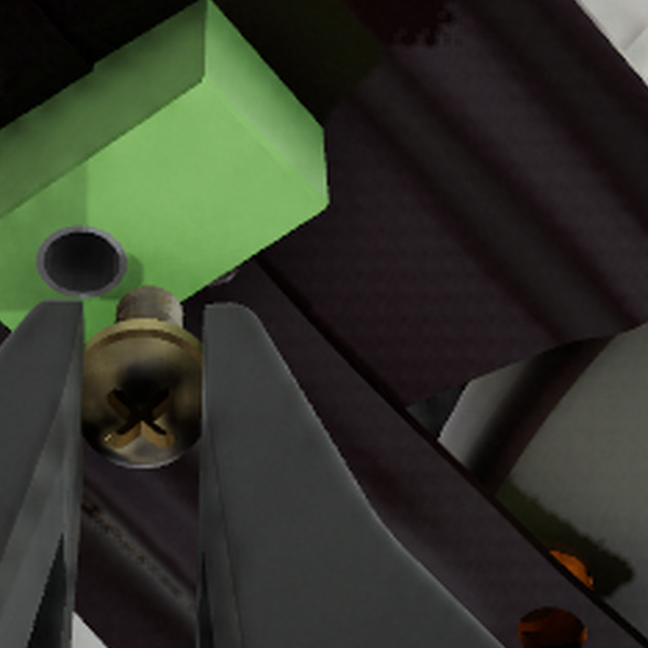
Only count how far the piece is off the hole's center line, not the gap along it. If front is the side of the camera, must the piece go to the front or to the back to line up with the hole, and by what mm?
To the front, 1.7 mm.

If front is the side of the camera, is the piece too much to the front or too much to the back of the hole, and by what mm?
Too much to the back, 1.7 mm.

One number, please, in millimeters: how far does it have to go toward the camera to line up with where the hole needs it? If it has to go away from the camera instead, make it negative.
+1.7 mm

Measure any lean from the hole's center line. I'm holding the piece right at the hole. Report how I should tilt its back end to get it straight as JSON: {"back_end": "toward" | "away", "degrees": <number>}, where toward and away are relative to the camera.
{"back_end": "away", "degrees": 10}

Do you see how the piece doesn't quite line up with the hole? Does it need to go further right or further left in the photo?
It needs to go further left.

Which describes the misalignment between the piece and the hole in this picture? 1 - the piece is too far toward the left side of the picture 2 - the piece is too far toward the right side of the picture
2

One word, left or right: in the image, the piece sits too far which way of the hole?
right
